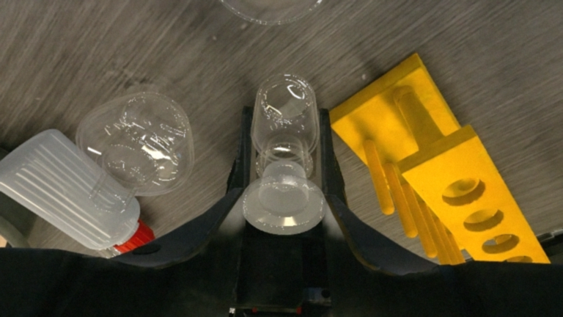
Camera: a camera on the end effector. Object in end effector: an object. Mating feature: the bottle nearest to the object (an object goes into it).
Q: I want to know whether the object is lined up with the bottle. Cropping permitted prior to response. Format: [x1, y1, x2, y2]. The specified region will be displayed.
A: [210, 100, 360, 250]
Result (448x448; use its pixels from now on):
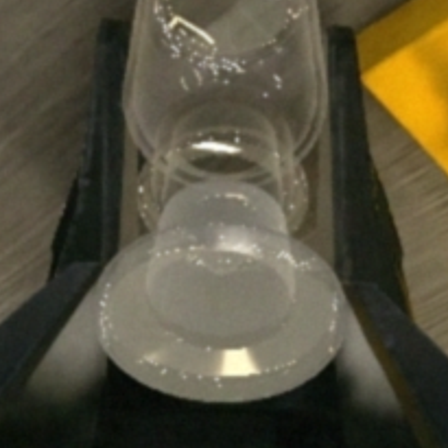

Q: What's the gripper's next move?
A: Shift the object 11.3 mm farther from the camera. Then guide it straight in.

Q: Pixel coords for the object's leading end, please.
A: [223, 226]

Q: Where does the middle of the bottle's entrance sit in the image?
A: [222, 204]

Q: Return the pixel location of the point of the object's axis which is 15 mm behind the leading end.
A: [220, 291]

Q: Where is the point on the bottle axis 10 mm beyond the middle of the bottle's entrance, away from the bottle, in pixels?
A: [221, 241]

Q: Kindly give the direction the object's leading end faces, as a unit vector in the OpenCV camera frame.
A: [0.04, -0.64, 0.77]

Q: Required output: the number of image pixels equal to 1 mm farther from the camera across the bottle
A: 3.8

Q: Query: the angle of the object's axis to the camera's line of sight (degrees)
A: 43

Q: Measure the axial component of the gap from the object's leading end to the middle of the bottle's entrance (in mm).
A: 17.7

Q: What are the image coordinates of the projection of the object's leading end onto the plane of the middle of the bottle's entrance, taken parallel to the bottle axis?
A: [224, 159]

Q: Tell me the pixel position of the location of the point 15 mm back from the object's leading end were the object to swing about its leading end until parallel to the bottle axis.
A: [221, 292]

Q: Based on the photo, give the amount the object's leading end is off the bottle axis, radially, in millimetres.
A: 11.3
